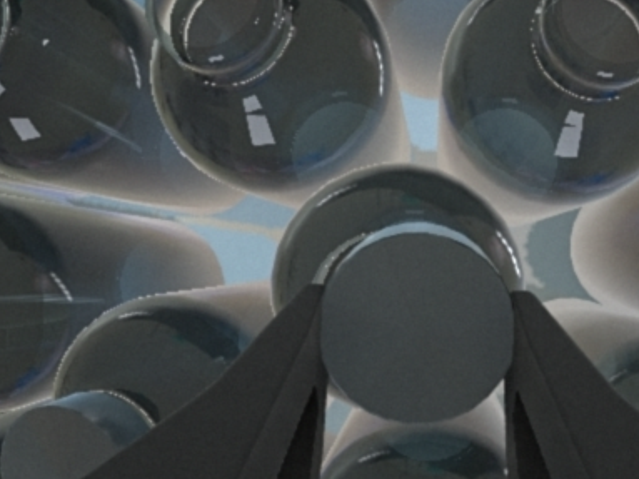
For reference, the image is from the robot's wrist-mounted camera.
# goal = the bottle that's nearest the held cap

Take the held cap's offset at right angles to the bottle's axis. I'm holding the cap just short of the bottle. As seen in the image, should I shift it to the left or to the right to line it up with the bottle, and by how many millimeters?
To the left, 6.2 mm

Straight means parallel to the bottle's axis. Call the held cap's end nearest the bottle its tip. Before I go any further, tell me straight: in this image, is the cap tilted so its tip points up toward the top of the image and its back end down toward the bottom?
Yes

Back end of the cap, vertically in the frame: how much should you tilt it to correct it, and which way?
7°, up

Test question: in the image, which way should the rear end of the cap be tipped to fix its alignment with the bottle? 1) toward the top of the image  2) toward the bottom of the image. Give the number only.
1
